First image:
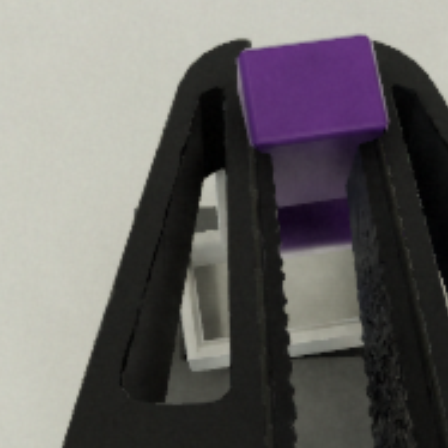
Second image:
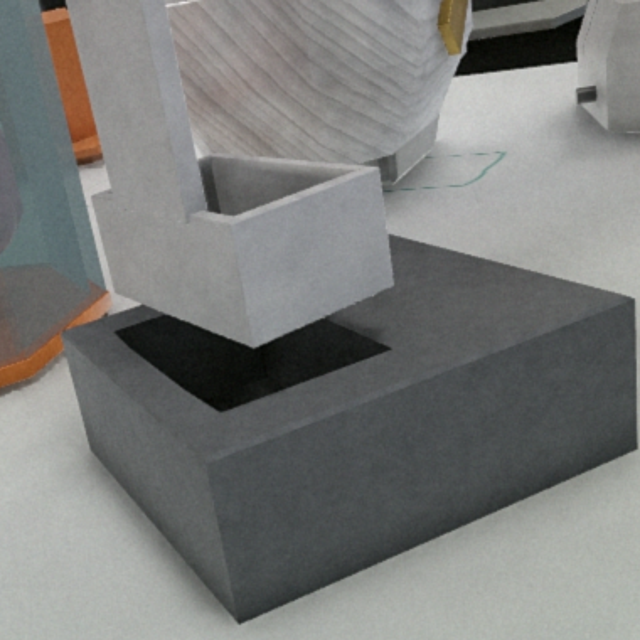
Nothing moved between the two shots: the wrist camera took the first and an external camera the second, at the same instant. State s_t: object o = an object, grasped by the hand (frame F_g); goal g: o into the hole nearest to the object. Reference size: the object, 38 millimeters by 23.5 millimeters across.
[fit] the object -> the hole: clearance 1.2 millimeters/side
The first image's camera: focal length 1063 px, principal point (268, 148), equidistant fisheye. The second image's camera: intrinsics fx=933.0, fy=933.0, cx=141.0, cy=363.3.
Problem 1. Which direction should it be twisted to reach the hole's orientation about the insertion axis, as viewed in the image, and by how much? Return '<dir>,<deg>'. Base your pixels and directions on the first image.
clockwise,7
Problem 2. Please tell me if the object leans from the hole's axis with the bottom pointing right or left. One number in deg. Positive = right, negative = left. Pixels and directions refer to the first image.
0
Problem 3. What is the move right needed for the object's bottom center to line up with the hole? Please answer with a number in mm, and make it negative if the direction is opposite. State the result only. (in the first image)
0
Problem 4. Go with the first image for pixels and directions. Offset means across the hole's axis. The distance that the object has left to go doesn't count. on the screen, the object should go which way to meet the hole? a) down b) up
b
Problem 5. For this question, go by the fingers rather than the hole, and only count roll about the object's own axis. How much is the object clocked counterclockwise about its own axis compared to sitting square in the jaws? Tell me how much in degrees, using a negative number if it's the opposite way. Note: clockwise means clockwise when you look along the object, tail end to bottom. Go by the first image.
7
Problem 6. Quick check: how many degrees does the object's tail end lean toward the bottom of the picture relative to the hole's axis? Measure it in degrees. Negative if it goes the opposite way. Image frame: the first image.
-1
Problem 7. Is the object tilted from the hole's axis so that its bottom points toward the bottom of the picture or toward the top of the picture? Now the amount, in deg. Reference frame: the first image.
Down, 1 deg
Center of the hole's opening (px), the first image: (279, 295)
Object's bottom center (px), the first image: (280, 299)
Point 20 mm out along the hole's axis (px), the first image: (284, 274)
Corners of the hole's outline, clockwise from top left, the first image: (179, 234), (376, 230), (382, 355), (180, 360)
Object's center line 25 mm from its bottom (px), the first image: (284, 270)
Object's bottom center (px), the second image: (242, 290)
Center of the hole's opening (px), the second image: (236, 340)
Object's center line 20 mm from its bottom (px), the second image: (215, 153)
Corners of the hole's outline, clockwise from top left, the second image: (109, 332), (250, 285), (393, 349), (216, 414)
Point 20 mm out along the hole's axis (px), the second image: (211, 207)
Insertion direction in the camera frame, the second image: [0.21, 0.91, 0.37]
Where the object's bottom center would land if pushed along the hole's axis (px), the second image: (250, 335)
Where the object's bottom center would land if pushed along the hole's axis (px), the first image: (279, 306)
